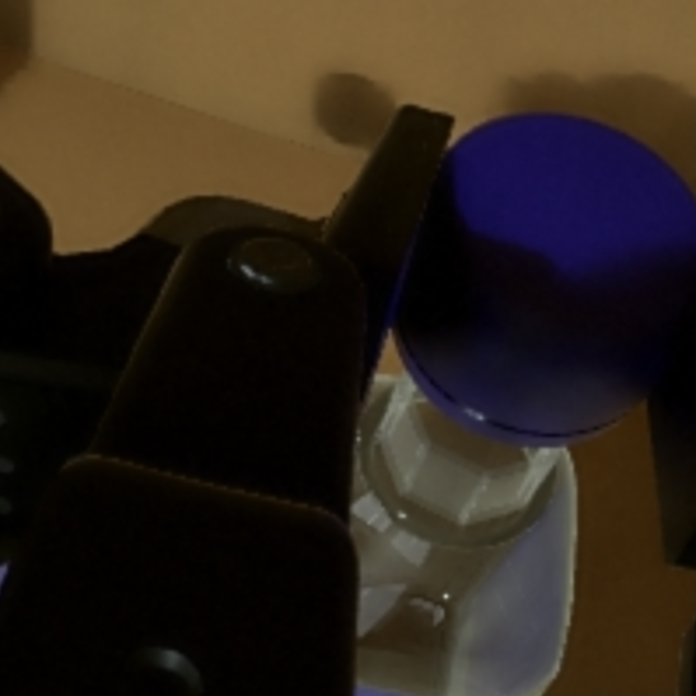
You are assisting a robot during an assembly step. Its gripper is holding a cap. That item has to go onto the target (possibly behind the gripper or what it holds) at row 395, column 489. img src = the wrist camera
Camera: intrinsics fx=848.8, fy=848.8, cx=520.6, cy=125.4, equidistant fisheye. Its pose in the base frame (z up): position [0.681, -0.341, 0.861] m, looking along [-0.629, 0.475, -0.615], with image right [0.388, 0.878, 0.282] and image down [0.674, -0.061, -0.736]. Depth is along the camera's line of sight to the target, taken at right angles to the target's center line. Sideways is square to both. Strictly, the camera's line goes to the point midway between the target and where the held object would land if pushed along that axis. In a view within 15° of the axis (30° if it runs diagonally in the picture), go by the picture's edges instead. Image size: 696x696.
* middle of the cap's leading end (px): (527, 320)
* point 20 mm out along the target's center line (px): (532, 311)
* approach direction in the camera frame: [-0.28, 0.74, 0.62]
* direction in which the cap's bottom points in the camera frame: [-0.26, 0.67, 0.70]
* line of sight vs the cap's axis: 34.0 degrees
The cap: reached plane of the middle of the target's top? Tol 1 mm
no
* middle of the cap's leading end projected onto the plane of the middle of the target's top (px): (473, 426)
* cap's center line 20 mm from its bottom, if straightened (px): (587, 197)
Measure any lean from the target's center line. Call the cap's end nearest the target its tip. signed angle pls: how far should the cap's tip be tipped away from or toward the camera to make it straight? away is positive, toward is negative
-6.2°
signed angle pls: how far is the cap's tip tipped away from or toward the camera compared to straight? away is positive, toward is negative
+6.2°
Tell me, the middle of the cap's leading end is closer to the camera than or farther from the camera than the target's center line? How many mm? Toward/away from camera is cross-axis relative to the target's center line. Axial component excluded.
closer, 5.6 mm
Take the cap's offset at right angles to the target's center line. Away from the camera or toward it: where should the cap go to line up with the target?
Away from it
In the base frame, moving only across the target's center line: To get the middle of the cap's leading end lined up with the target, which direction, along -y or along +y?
+y
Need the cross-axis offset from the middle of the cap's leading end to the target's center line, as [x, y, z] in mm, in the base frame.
[-3.9, 4.0, 0.0]
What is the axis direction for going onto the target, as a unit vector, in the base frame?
[0.00, 0.00, -1.00]
